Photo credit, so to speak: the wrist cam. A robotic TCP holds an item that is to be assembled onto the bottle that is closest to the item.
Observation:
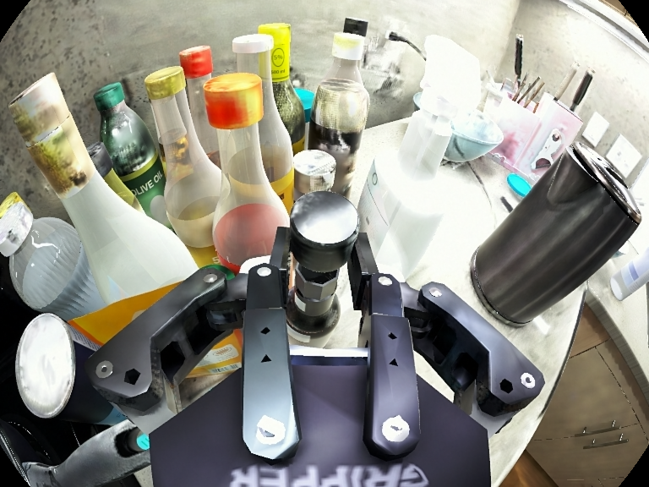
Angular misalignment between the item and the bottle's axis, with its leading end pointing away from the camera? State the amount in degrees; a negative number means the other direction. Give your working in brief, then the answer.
Leading end at [321, 244]
20 mm back along its center line: [324, 221]
If it were straight, that would be at [324, 219]
The difference has a component of 1.9 px nearer to the camera
At about 1.6 px/mm, that's 1.9 / 1.6 = 1.2 mm
Its tail end leans asin(1.2 / 20) = 3° that way, so its leading end points further from the camera
So: +3
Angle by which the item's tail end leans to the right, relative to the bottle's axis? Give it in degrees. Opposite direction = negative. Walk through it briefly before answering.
Leading end at [321, 244]
20 mm back along its center line: [324, 221]
If it were straight, that would be at [324, 219]
The difference has a component of 0.1 px to the left
At about 2.12 px/mm, that's 0.1 / 2.12 = 0.0 mm
Its tail end leans asin(0.0 / 20) = 0° that way
So: 0
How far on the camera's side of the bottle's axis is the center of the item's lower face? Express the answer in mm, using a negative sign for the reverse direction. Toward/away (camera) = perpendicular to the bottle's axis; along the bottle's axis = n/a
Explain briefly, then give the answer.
Leading end at [321, 244], bottle at [318, 265]
Gap along the axis ≈ 24.4 mm
Pushed straight on, it lands at [318, 267]
Its miss has a component of 1.4 px nearer to the camera
Scale that way ≈ 1.41 px/mm
Offset = 1.4 / 1.41 = 1.0 mm
So: +1.0
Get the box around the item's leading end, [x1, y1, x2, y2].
[290, 219, 352, 272]
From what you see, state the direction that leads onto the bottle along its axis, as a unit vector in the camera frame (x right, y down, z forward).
[-0.09, 0.58, 0.81]
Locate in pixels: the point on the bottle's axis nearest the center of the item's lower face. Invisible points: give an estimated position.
[321, 242]
